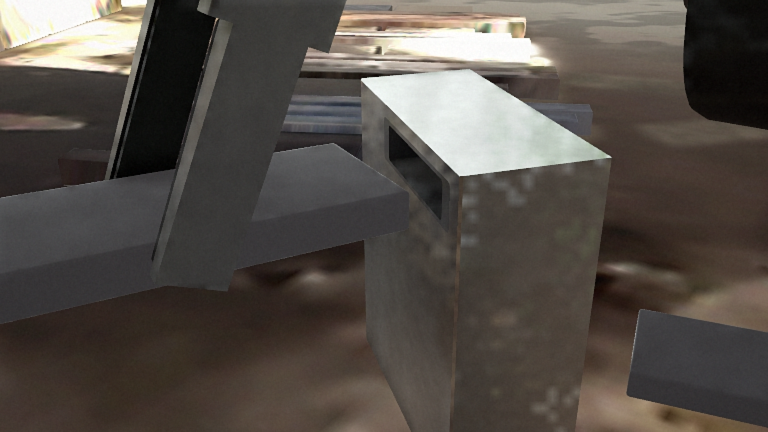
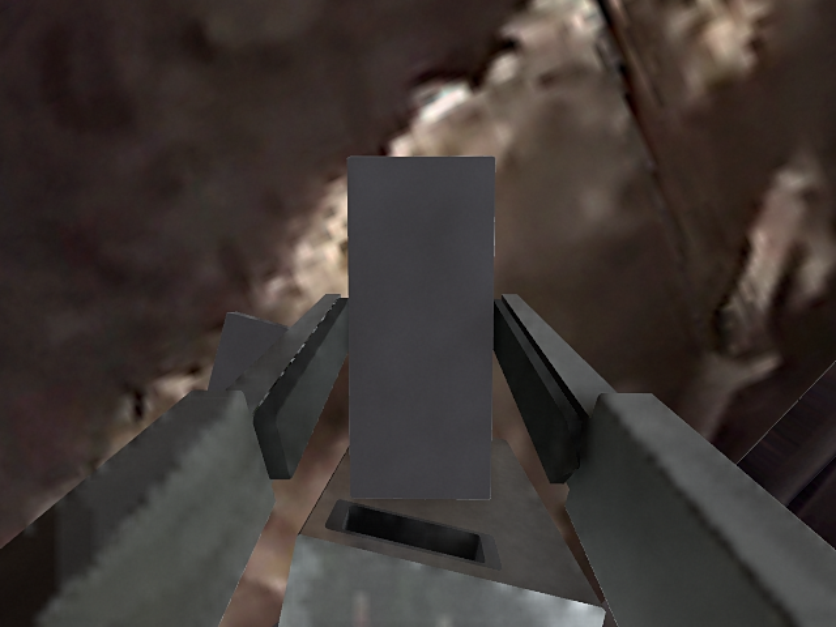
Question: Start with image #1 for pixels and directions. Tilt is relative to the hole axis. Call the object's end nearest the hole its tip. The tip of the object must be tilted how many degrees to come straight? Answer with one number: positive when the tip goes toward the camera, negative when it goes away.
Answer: +11°
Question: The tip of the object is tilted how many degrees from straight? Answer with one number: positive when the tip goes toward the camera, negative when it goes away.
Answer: -11°
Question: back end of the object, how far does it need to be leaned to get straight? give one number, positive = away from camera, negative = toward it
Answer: +11°
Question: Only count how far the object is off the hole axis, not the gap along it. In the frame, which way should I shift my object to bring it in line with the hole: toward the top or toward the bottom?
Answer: top
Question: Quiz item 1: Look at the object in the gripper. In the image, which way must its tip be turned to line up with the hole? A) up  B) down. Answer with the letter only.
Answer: B
